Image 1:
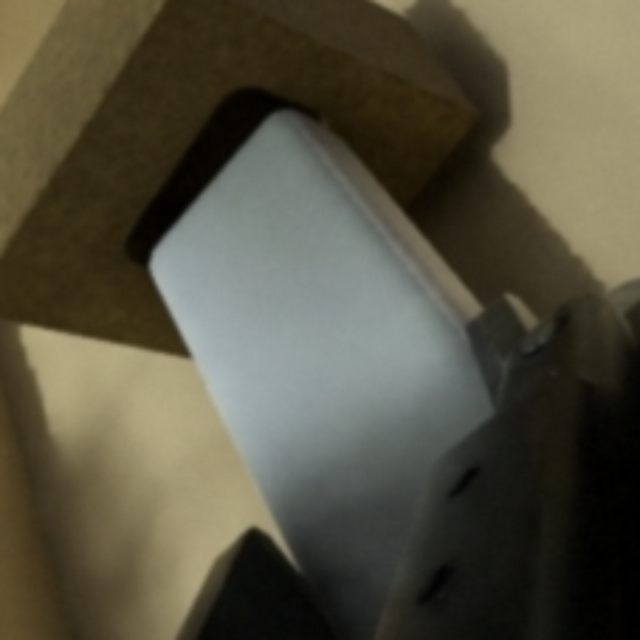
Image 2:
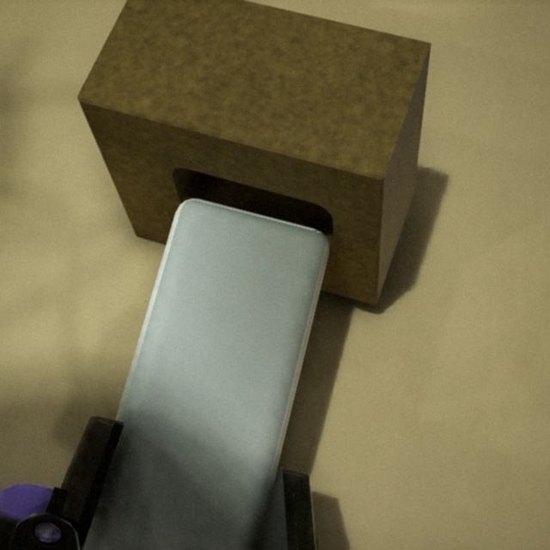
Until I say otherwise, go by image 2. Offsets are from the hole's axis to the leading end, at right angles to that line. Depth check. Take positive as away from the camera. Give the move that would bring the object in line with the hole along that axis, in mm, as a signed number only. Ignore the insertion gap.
-0.9

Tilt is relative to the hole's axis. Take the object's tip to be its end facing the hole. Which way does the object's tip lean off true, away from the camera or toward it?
Toward

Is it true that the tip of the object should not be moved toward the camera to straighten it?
Yes

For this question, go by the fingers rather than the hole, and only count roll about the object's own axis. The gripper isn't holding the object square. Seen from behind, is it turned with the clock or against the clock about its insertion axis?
It's turned against the clock.

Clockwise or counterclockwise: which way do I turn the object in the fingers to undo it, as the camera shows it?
clockwise

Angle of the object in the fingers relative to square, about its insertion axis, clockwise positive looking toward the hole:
-9°

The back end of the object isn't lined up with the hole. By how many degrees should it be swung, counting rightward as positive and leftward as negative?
-7°

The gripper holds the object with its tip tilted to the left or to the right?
The tip is tilted to the left.

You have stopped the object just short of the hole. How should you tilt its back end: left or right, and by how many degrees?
Left, 7°

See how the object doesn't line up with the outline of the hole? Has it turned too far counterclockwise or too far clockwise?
clockwise

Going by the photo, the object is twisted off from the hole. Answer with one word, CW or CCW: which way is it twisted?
CW

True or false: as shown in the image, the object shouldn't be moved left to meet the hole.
False

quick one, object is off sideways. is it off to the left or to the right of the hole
to the right

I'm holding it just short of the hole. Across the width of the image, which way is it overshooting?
To the right.
